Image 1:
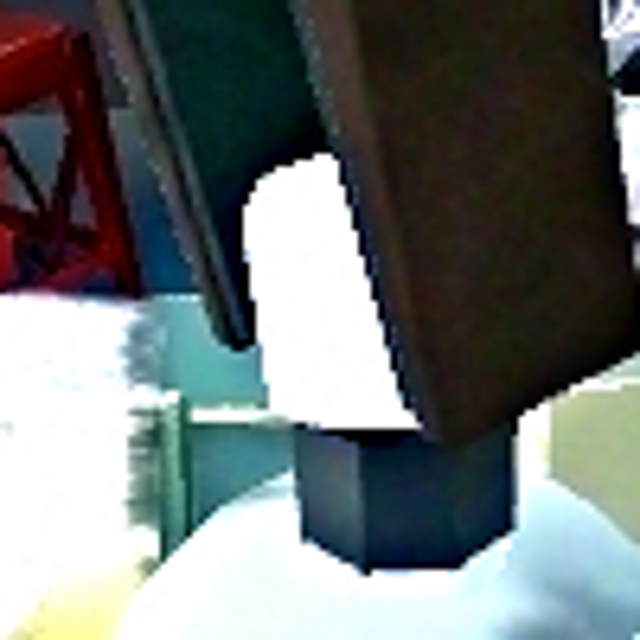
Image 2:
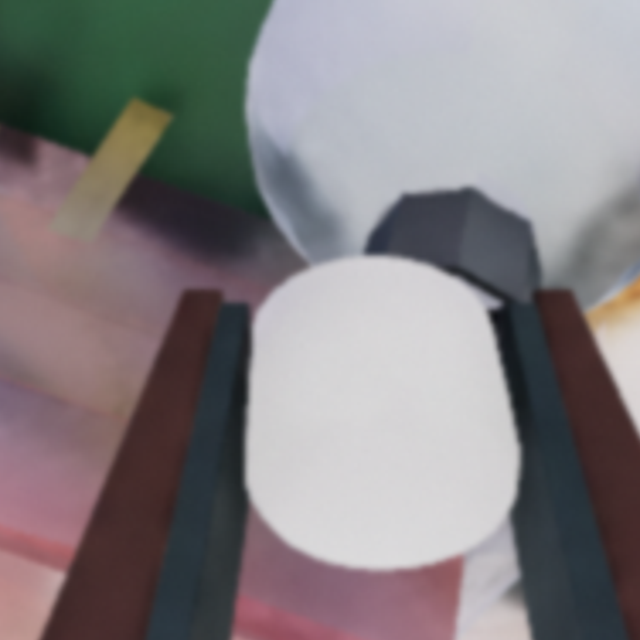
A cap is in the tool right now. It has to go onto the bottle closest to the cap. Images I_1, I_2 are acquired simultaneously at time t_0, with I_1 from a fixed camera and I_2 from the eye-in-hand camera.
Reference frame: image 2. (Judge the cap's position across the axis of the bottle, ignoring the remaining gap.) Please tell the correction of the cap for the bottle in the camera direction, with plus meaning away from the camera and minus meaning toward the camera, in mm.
+2 mm
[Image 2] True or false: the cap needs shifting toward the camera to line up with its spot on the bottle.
False
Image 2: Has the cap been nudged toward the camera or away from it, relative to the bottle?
Toward it
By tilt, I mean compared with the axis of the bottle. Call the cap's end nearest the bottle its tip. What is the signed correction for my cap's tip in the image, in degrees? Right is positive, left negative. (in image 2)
12°
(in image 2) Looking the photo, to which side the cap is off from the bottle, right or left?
Left
